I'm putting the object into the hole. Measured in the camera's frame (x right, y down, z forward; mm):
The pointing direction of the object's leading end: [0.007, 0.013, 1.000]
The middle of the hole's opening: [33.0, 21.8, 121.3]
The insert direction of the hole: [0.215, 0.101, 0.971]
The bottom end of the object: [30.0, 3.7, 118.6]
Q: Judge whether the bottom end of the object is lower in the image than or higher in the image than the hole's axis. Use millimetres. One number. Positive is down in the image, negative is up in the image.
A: -17.8
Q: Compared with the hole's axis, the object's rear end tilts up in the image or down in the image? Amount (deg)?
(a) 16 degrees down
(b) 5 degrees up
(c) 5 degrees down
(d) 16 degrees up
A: c
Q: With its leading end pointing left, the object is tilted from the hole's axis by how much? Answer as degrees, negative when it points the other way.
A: 12
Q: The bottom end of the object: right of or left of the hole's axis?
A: Left
